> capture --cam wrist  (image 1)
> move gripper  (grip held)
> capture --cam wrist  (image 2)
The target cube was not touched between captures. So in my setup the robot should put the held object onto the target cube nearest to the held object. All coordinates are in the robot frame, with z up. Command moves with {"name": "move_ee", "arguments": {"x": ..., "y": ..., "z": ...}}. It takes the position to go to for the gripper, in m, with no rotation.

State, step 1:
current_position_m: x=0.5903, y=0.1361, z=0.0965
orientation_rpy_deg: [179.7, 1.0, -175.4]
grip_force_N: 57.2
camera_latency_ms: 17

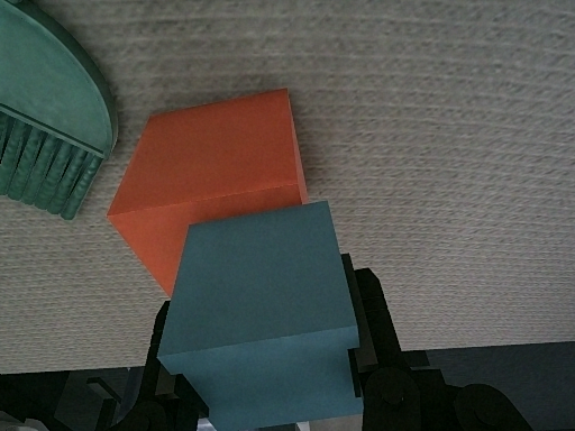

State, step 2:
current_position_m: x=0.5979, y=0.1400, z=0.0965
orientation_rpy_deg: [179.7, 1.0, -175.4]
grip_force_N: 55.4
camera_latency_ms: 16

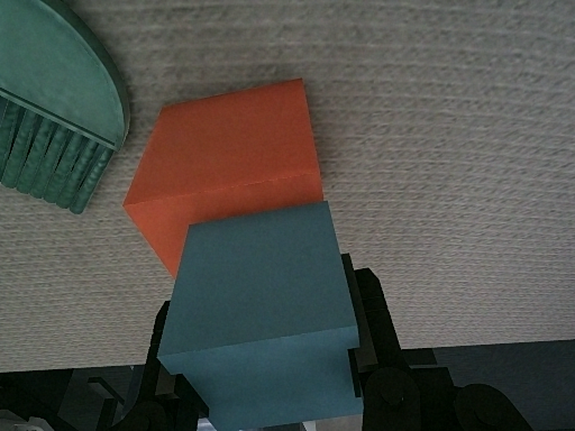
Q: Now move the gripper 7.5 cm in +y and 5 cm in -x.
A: {"name": "move_ee", "arguments": {"x": 0.5479, "y": 0.2150, "z": 0.0965}}
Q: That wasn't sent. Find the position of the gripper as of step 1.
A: x=0.5903, y=0.1361, z=0.0965
